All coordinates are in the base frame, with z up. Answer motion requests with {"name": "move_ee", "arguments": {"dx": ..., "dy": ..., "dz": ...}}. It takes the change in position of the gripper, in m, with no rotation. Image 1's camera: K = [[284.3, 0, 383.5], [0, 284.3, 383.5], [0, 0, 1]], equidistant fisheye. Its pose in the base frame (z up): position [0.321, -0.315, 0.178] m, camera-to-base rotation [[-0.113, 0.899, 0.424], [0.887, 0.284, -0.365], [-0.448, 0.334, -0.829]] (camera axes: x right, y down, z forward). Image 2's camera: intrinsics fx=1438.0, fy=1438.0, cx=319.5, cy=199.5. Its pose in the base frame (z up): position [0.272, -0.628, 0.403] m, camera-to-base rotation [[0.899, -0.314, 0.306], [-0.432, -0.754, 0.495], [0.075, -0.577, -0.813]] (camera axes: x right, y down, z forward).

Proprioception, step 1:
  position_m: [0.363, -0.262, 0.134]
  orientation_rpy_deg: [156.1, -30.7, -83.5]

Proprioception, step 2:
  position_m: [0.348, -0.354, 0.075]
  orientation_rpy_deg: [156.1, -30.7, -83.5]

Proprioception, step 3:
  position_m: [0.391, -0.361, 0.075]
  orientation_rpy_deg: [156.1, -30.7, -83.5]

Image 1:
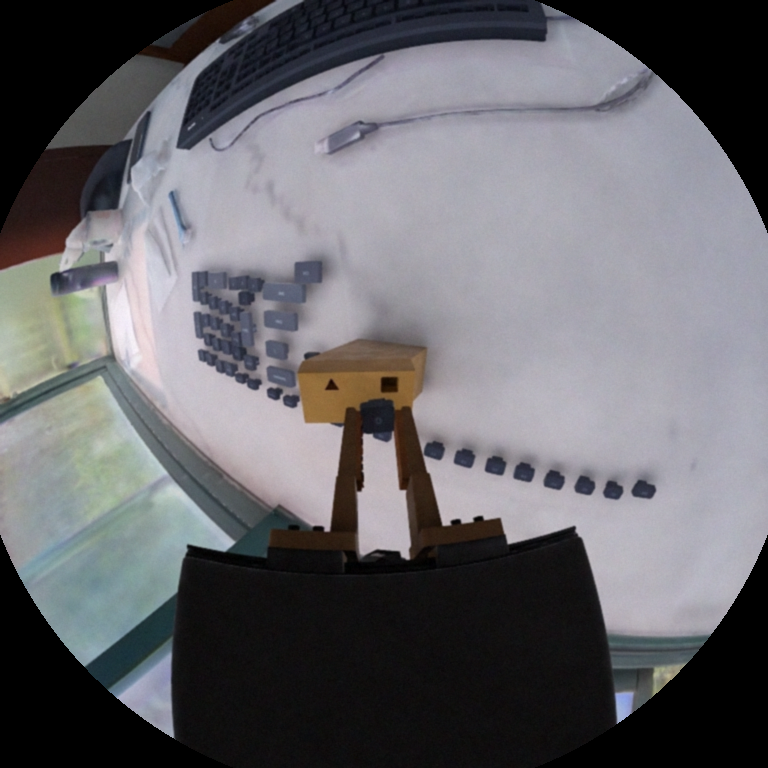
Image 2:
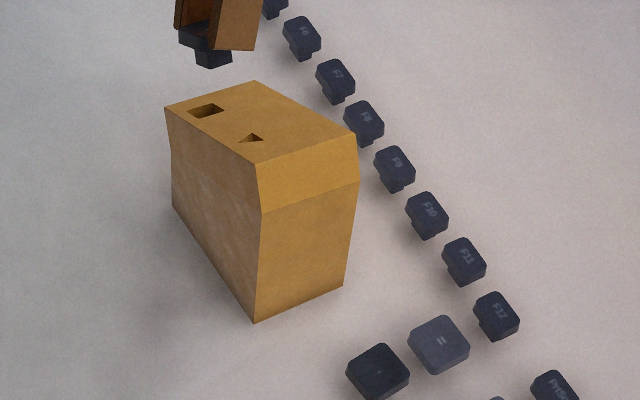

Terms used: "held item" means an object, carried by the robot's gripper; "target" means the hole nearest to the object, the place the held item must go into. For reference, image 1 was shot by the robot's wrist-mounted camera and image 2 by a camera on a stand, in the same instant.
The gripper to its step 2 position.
{"name": "move_ee", "arguments": {"dx": -0.043, "dy": 0.007, "dz": 0.000}}
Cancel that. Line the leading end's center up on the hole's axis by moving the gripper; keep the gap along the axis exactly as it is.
{"name": "move_ee", "arguments": {"dx": -0.003, "dy": 0.006, "dz": -0.004}}
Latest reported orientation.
[156.1, -30.7, -83.5]
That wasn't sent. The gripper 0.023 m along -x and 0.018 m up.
{"name": "move_ee", "arguments": {"dx": -0.023, "dy": 0.000, "dz": 0.018}}
